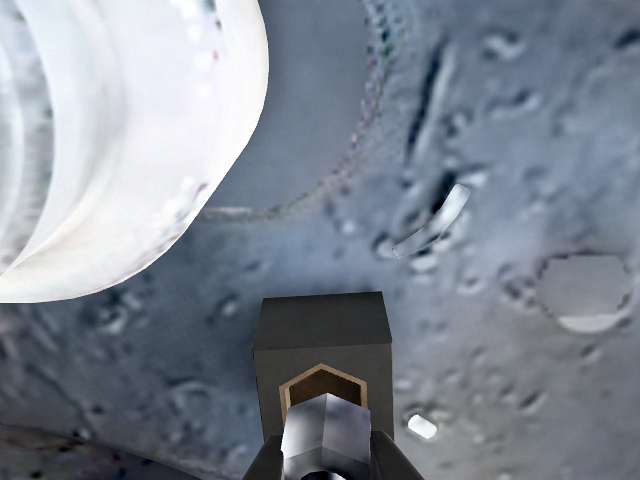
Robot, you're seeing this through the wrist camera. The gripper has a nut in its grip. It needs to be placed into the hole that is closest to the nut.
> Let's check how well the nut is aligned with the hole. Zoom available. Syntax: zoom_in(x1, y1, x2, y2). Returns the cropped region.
zoom_in(190, 160, 510, 480)
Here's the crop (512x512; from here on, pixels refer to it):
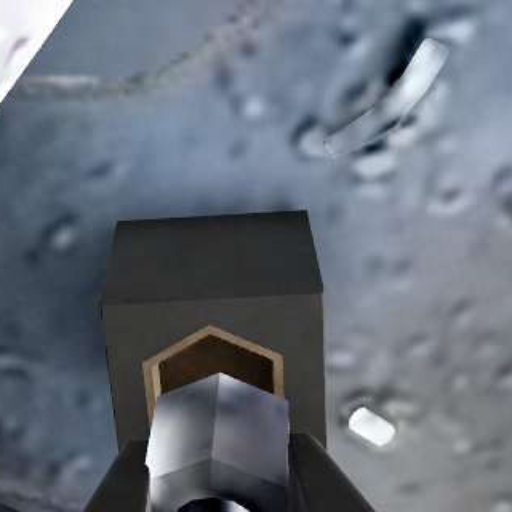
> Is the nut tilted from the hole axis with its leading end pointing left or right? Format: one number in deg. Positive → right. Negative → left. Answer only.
4.9
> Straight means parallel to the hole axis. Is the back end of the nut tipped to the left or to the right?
left
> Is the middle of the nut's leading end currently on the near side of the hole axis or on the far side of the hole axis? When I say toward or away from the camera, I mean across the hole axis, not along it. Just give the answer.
Near side
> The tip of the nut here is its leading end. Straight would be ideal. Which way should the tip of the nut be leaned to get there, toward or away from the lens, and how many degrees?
Away from the lens, 12.9°
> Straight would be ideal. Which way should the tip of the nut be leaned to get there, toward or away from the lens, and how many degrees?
Away from the lens, 12.9°
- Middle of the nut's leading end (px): (223, 423)
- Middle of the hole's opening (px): (214, 392)
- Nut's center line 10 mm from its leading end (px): (216, 501)
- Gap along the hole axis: 16.3 mm
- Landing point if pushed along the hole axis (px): (222, 341)
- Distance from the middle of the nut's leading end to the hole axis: 8.0 mm
